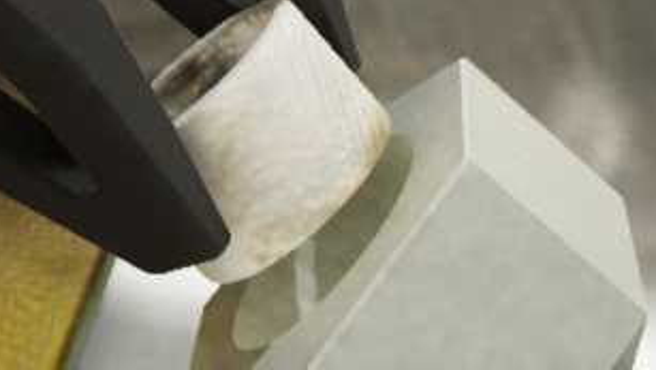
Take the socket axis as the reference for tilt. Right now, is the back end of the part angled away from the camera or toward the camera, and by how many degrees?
Toward the camera, 2 degrees
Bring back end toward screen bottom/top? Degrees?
Toward screen bottom, 8°
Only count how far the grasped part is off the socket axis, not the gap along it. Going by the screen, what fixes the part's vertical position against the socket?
Bring it lower
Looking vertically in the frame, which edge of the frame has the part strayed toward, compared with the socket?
The top edge
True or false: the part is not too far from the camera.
False
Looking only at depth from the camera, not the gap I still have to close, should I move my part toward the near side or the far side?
Toward the near side.
